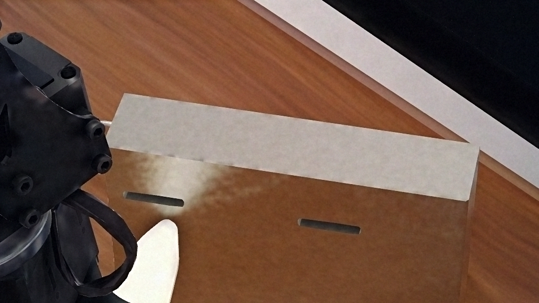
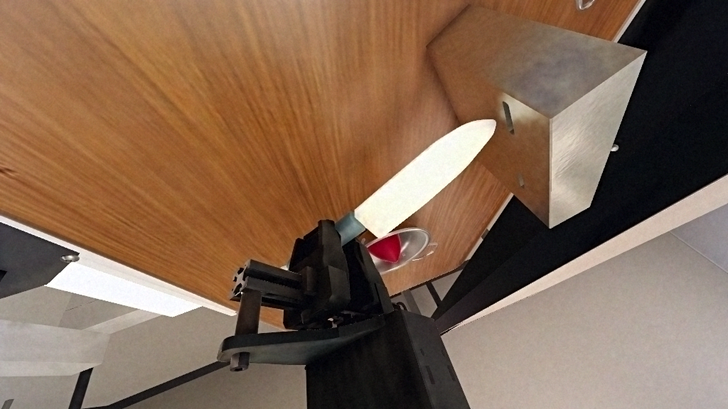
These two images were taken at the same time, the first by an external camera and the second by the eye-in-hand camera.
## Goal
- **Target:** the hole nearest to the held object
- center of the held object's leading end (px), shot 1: (167, 220)
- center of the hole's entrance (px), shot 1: (153, 199)
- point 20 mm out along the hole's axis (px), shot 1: (137, 241)
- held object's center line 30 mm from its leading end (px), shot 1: (142, 284)
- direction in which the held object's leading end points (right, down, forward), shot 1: [0.23, -0.67, 0.71]
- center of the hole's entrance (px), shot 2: (508, 119)
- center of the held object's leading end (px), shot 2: (495, 121)
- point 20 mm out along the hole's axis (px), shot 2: (467, 150)
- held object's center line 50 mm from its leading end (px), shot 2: (408, 187)
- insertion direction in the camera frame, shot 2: [0.74, -0.59, -0.31]
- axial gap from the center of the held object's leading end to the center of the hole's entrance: 1.8 mm
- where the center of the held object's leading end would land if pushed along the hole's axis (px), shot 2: (499, 118)
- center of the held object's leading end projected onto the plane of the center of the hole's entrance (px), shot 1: (168, 216)
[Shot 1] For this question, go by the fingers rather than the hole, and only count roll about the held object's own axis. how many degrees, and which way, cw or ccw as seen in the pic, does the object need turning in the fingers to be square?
14° cw
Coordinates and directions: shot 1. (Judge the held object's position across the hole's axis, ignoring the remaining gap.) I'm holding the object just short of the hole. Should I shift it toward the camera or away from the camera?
I should shift it toward the camera.
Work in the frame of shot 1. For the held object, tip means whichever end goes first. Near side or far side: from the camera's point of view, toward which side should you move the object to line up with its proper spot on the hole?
Near side
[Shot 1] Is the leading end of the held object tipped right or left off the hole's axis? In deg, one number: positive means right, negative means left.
1
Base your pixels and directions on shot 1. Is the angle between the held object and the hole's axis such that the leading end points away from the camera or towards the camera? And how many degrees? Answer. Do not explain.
0°
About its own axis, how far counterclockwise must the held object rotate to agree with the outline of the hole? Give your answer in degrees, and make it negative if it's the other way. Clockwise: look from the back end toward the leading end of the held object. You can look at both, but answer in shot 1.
-21
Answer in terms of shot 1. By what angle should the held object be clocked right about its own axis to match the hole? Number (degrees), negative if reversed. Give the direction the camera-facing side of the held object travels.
21
